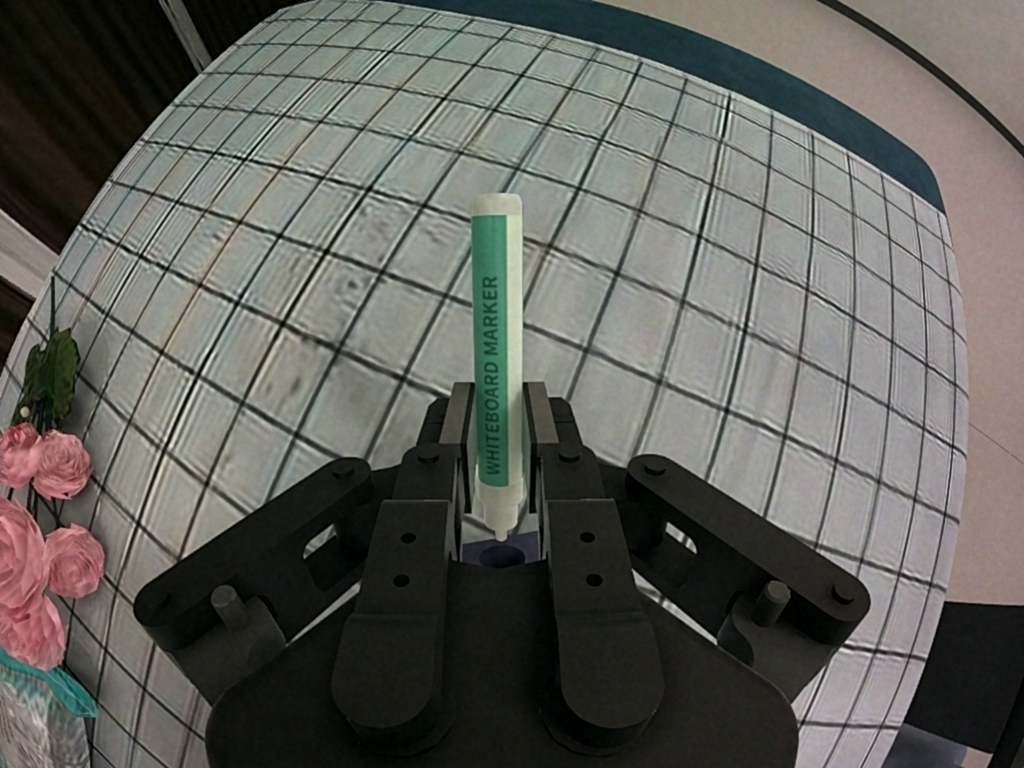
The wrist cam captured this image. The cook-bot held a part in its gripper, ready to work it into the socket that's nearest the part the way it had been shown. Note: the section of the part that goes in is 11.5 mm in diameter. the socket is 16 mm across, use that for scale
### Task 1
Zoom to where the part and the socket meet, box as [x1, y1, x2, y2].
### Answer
[380, 420, 580, 620]
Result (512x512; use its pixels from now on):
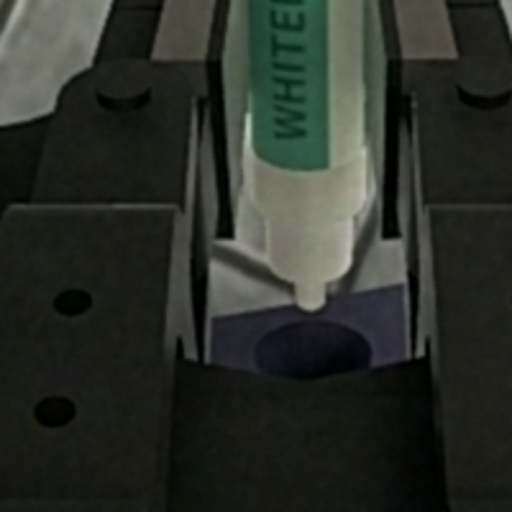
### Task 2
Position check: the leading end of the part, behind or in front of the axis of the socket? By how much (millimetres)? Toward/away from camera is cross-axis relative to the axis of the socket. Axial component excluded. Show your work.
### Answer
Leading end at [310, 311], socket at [312, 354]
Gap along the axis ≈ 2.3 mm
Pushed straight in, it lands at [311, 325]
Its miss has a component of 29.2 px away from the viewer
Scale that way ≈ 4.24 px/mm
Offset = 29.2 / 4.24 = 6.9 mm
=> behind, 6.9 mm
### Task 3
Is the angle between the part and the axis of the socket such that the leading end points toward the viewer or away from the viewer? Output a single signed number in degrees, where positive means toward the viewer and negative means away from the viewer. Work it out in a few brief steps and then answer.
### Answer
Leading end at [310, 311]
30 mm back along its center line: [307, 125]
If it were straight, that would be at [307, 119]
The difference has a component of 5.2 px toward the viewer
At about 3.39 px/mm, that's 5.2 / 3.39 = 1.5 mm
Its back end leans asin(1.5 / 30) = 3° that way, so its leading end points away from the viewer
=> -3
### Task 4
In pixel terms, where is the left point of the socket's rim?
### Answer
[252, 354]
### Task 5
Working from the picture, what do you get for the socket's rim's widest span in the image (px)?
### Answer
119 px
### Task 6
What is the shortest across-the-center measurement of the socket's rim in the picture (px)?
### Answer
70 px
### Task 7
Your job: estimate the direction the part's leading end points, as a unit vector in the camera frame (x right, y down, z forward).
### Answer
[0.00, 0.95, 0.31]
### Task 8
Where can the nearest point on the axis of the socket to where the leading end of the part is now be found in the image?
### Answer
[312, 340]
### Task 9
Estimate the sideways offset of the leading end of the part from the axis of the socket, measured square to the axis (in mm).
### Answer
6.9 mm
